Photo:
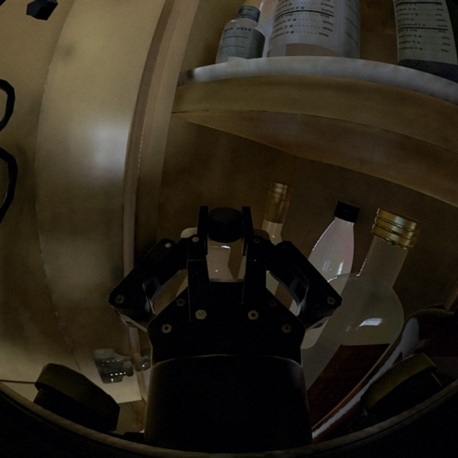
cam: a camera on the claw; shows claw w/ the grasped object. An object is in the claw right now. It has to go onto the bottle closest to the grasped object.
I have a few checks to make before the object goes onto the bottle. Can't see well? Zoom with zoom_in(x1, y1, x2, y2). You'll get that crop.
zoom_in(180, 190, 280, 290)
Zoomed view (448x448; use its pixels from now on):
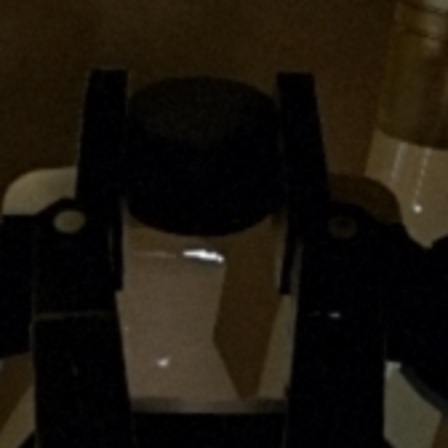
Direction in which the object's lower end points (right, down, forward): [-0.04, 0.87, 0.49]
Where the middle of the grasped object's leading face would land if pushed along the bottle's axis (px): (187,257)
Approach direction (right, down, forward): [-0.18, 0.93, 0.32]
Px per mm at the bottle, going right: 5.1
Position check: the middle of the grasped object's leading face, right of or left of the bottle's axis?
Right
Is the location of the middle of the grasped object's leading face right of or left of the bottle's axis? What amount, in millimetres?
Right, 5 mm
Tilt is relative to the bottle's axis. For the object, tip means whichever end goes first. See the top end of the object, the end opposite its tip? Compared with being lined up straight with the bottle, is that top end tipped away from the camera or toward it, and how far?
Toward the camera, 11 degrees.
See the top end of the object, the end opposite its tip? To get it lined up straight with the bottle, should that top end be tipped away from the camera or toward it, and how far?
Away from the camera, 11 degrees.
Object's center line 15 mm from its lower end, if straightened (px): (212,121)
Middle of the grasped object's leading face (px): (198,195)
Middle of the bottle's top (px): (163,254)
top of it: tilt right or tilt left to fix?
right
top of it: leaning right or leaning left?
left
